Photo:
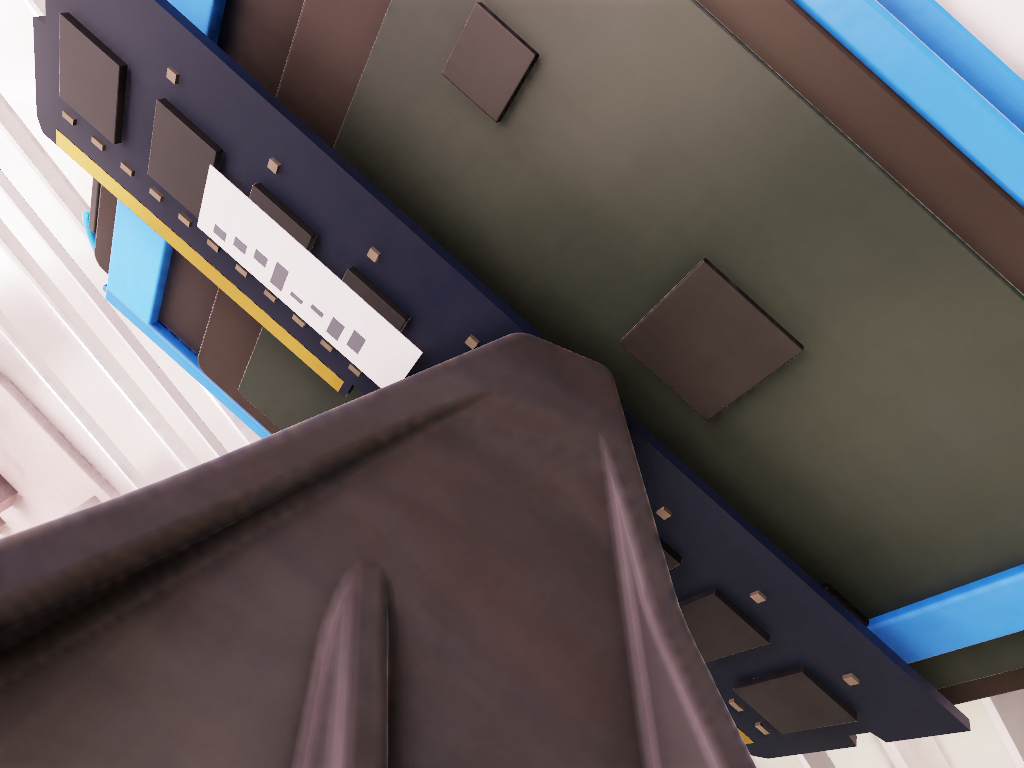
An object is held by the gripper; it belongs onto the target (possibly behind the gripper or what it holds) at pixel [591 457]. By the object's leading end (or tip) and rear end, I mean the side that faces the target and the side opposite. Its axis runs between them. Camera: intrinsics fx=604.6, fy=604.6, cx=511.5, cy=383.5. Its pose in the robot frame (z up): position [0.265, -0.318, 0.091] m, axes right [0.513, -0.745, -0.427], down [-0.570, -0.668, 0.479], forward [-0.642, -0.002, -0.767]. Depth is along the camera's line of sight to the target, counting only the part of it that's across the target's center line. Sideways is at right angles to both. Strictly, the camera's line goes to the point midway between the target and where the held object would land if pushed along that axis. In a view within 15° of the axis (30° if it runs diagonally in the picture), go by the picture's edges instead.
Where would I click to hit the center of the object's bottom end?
(463,386)
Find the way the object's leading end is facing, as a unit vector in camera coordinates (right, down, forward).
[0.43, -0.53, 0.73]
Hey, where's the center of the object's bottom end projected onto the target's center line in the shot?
(573,488)
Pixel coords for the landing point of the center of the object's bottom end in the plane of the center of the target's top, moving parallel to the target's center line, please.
(488,361)
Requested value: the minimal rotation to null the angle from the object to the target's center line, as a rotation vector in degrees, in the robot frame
[-1, 3, 0]
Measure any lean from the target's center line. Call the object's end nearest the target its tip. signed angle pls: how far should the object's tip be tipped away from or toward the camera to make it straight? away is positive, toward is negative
+3°
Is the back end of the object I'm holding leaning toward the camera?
No.
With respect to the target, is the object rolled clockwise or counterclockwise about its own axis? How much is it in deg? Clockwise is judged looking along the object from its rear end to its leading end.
1° clockwise
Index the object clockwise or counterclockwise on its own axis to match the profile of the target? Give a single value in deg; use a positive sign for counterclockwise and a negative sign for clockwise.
1
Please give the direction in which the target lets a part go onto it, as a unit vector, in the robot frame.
[0.00, 0.00, -1.00]
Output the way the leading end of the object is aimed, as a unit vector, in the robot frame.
[0.05, 0.03, -1.00]
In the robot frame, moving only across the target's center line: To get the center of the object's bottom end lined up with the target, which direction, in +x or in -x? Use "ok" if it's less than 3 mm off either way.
ok
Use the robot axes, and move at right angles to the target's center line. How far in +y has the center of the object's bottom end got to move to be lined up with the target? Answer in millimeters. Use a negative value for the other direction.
-18.9
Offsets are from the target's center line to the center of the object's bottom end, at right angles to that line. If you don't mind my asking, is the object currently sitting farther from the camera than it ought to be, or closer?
closer
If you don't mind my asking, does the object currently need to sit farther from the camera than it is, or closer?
farther
